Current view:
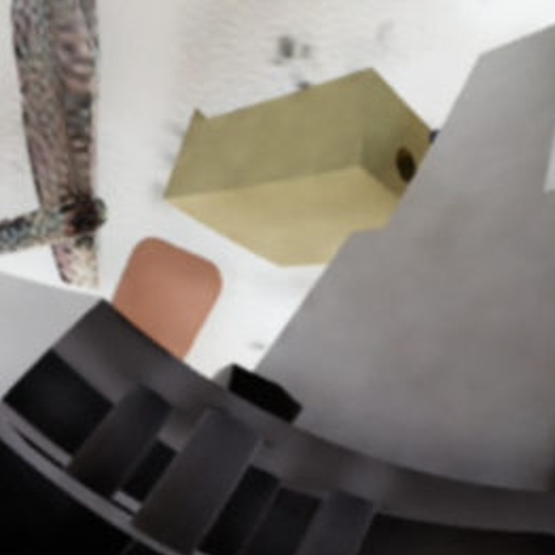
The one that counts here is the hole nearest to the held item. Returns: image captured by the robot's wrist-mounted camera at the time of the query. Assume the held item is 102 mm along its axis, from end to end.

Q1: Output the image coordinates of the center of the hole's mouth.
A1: (406, 165)
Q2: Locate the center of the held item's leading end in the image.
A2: (438, 144)
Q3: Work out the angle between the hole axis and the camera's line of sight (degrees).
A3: 62°
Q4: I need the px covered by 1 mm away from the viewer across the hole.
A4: 2.9
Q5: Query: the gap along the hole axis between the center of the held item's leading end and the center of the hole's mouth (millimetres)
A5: 5.4 mm
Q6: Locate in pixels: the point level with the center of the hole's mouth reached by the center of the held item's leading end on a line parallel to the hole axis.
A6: (409, 151)
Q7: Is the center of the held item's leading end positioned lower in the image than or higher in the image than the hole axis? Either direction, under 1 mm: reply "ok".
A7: Higher
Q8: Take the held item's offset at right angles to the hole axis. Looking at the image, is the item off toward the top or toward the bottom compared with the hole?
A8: It's off toward the top of the image.
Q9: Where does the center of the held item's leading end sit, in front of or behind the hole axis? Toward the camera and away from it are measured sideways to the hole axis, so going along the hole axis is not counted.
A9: Behind
